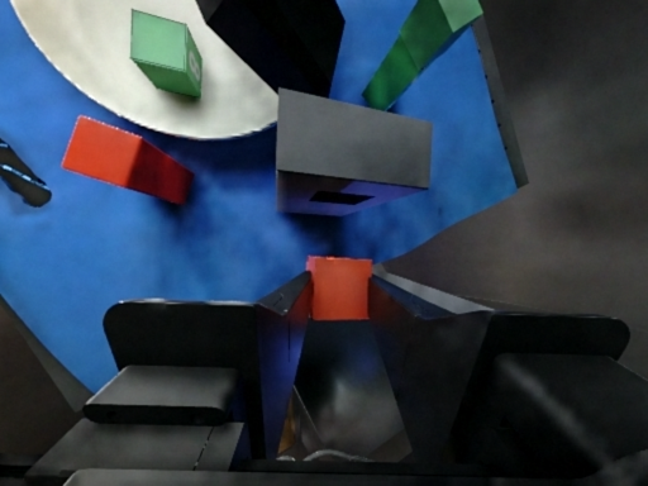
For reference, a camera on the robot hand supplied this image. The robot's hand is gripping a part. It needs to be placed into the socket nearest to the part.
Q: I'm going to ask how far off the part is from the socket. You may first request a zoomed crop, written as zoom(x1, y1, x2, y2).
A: zoom(210, 140, 430, 360)
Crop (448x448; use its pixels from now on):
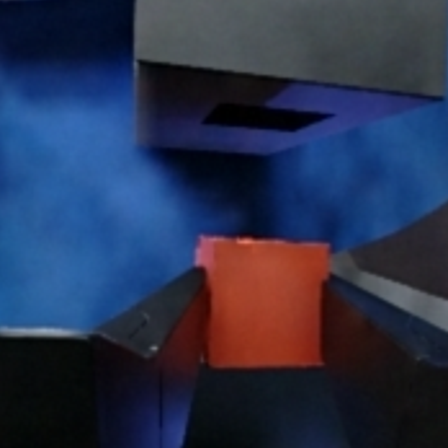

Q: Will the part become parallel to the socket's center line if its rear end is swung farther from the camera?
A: Yes

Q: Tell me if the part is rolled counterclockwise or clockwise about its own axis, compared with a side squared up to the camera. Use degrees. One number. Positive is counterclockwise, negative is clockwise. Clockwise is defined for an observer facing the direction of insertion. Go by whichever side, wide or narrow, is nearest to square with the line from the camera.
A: -17

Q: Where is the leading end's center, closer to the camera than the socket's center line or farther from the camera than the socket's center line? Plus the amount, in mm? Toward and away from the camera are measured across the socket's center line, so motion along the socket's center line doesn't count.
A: Hard to tell from this view: somewhere between 12.0 mm closer and 3.0 mm farther. A closer look or another angle would help.

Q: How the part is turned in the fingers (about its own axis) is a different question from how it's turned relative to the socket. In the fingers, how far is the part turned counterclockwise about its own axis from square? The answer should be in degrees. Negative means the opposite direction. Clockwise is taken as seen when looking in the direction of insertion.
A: -12
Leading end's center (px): (258, 240)
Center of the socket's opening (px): (262, 119)
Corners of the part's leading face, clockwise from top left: (198, 236), (289, 241), (330, 245), (215, 238)
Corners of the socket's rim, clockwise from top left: (219, 102), (338, 114), (293, 132), (200, 124)
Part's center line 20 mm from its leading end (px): (254, 312)
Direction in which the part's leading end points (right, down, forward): [0.06, -1.00, 0.06]
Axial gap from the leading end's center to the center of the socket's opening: 33.6 mm
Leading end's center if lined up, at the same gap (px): (257, 240)
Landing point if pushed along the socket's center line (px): (263, 119)
